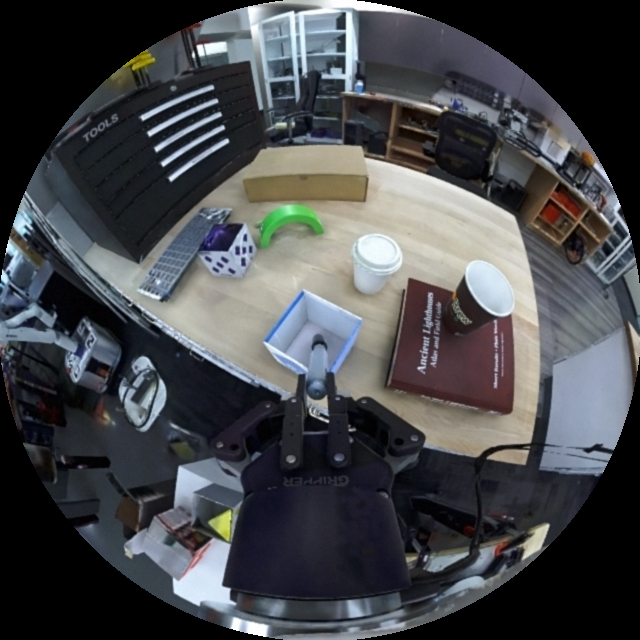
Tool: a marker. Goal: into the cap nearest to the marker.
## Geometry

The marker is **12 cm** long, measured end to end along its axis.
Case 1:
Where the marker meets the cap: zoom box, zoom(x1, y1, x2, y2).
zoom(260, 310, 360, 410)
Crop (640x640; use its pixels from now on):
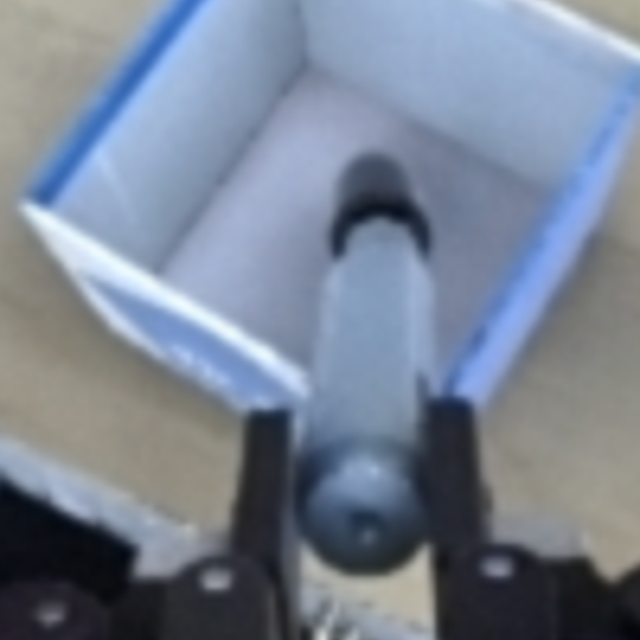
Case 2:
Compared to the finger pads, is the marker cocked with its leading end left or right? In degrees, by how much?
right, 1.2°
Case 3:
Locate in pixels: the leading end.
(380, 253)
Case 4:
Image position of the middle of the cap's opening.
(380, 240)
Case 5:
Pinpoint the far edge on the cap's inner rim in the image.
(384, 278)
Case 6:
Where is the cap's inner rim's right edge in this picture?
(421, 235)
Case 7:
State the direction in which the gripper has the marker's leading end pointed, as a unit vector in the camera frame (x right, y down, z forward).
[0.02, -0.19, 0.98]
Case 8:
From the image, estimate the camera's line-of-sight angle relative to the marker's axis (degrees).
18.8°
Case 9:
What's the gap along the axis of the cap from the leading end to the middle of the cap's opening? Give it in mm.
Unclear from this far: probably 4 to 36 mm. A closer look would settle it.
